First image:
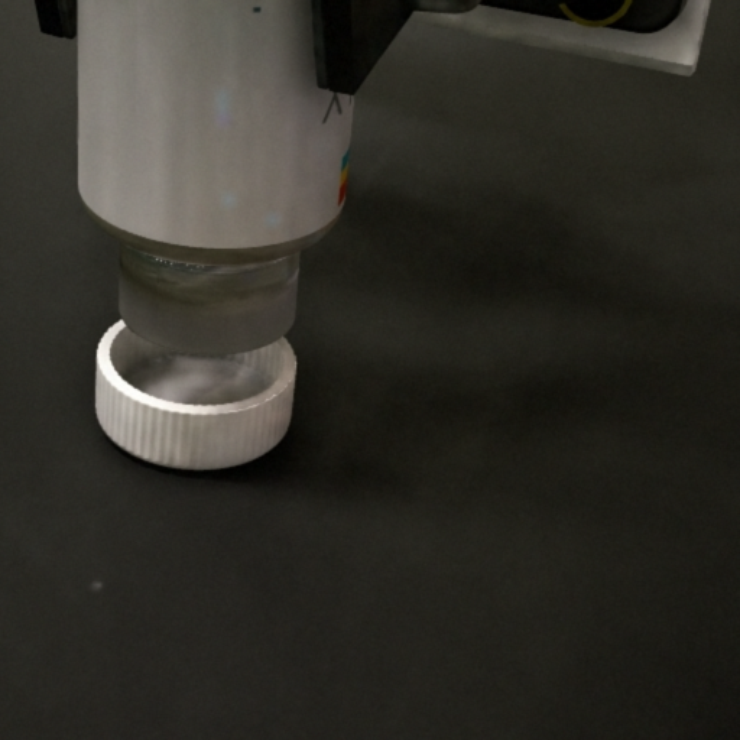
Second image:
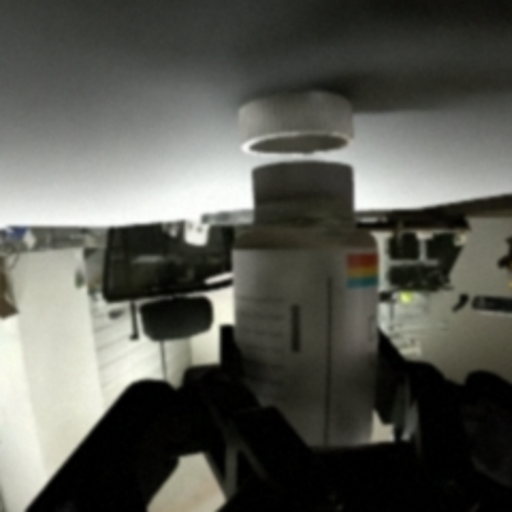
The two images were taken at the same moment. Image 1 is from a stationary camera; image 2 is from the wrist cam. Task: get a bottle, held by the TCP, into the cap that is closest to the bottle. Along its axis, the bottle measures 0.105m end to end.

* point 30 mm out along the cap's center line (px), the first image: [206, 223]
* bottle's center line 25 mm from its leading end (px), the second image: [305, 242]
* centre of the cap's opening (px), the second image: [297, 145]
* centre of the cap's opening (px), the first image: [197, 355]

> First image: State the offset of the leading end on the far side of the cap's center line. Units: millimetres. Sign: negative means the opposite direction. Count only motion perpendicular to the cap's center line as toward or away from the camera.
+2.7

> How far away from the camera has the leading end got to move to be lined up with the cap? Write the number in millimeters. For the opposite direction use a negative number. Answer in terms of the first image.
-2.7

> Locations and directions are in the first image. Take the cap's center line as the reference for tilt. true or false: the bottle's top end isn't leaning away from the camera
false

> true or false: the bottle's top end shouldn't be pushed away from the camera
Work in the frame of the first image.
true
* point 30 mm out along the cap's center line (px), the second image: [304, 230]
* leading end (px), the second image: [302, 170]
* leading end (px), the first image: [207, 309]
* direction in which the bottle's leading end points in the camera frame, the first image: [-0.09, 0.84, 0.53]
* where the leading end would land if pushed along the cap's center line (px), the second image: [300, 143]
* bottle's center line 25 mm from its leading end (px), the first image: [212, 195]
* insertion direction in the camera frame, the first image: [-0.12, 0.83, 0.55]

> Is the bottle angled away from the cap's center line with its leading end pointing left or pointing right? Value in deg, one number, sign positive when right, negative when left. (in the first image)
+1
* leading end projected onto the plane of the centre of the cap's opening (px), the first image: [205, 348]

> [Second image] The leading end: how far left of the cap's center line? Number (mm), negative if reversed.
-0.8
